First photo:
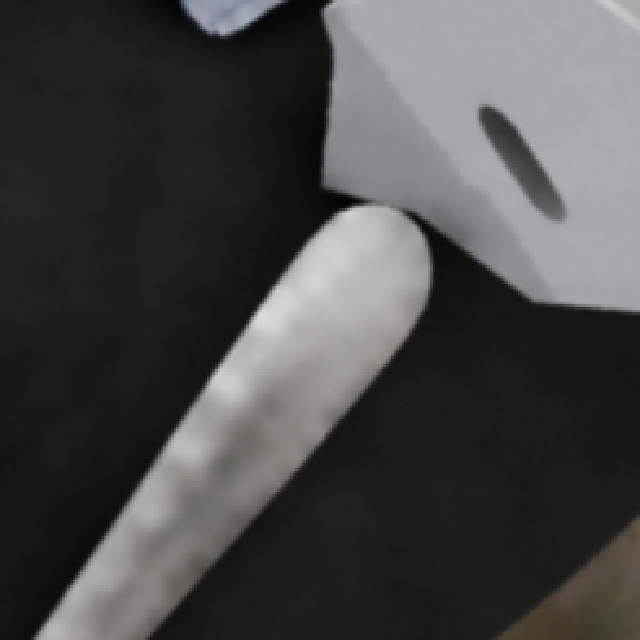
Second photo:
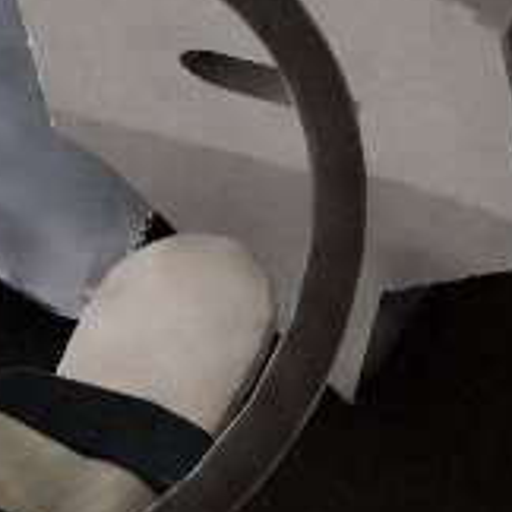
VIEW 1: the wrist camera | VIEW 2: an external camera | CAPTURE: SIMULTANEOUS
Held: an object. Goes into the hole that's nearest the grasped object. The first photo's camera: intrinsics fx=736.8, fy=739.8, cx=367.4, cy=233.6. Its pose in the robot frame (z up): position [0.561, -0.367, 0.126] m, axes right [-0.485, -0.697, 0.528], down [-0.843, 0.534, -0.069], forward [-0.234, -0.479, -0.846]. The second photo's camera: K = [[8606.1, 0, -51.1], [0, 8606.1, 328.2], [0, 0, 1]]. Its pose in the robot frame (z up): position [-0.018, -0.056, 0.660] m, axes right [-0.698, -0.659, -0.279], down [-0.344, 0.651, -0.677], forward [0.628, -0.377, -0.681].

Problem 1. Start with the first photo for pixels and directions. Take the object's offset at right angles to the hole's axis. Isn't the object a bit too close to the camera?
No

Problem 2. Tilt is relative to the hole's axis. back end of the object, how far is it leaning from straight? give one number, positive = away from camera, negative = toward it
+7°

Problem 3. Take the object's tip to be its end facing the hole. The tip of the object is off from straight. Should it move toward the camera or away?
away

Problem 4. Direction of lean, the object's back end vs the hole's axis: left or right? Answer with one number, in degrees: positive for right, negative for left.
-1

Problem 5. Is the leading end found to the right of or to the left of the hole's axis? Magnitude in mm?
8 mm left

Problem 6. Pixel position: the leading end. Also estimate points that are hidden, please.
[412, 222]

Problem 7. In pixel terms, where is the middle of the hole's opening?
[523, 166]

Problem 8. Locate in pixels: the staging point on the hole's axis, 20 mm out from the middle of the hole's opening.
[448, 274]

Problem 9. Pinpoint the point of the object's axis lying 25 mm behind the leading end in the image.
[304, 363]

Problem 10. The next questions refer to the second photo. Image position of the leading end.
[220, 239]

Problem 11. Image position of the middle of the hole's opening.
[270, 84]

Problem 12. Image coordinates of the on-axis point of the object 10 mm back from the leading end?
[183, 314]

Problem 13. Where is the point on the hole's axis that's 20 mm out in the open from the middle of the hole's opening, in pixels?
[182, 218]

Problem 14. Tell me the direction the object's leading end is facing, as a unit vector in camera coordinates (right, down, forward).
[0.40, -0.79, 0.45]

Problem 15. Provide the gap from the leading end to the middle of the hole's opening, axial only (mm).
12

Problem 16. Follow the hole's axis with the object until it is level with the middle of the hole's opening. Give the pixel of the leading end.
[274, 156]

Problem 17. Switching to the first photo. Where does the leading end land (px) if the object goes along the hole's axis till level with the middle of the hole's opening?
[456, 163]

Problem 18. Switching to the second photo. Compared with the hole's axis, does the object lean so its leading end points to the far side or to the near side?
near side

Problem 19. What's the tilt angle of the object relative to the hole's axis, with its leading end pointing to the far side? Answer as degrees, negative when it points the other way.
-4
